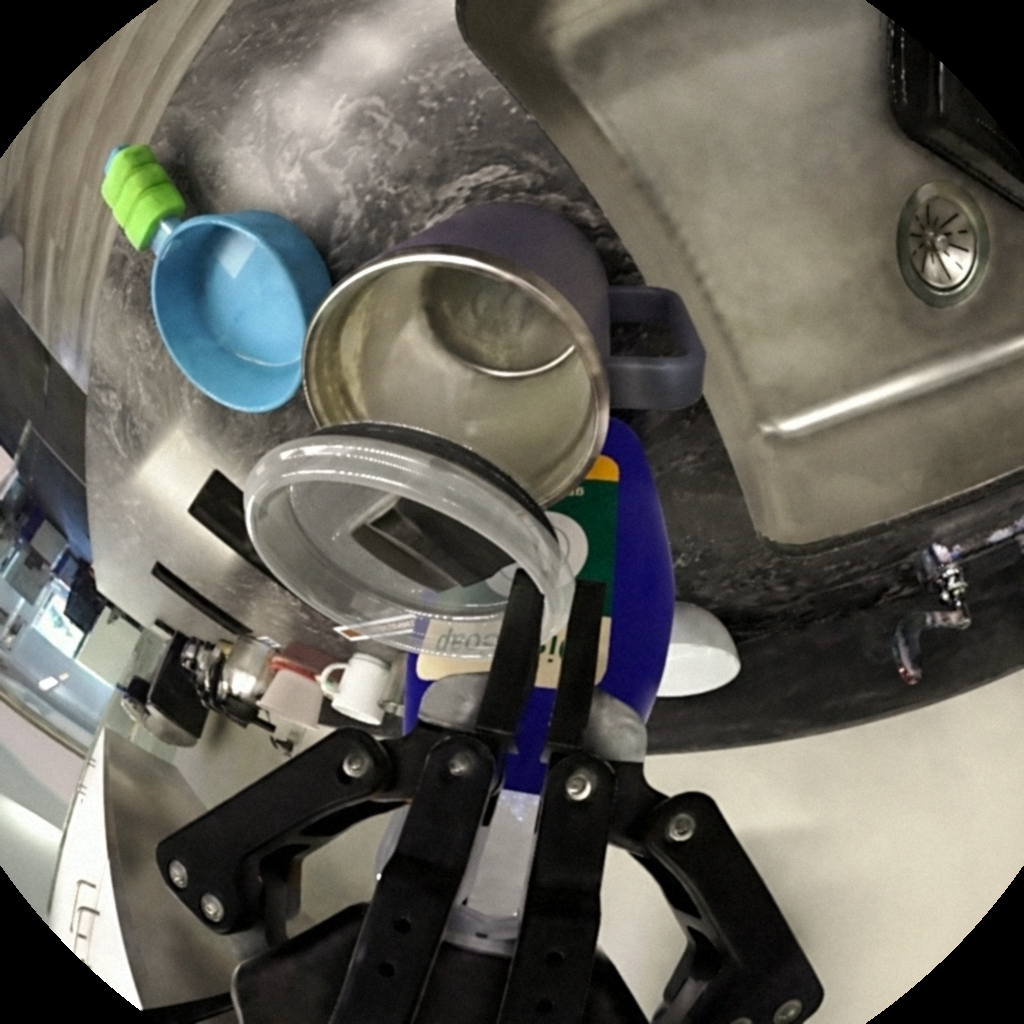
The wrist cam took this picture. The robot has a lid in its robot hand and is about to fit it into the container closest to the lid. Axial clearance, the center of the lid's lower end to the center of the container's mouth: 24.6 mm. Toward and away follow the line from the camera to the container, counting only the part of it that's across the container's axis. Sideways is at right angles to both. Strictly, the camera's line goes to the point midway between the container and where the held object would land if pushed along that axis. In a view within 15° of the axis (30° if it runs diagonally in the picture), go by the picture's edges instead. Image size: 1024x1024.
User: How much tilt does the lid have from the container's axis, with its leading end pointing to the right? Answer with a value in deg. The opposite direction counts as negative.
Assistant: -1
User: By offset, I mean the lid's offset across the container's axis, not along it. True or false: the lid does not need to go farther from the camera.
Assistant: True
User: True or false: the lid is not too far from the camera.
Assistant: False
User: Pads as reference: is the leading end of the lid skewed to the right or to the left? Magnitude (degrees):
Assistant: left, 2°
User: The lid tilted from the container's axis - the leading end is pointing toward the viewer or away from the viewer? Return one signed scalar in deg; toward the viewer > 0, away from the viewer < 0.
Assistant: 1
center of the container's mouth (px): (440, 414)
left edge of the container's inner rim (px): (308, 352)
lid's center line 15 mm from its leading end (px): (396, 578)
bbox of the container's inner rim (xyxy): [309, 267, 595, 516]
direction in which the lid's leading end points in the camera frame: [0.18, -0.75, 0.64]
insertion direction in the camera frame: [0.19, -0.73, 0.65]
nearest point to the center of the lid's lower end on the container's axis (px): (407, 475)
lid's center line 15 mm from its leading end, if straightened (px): (396, 577)
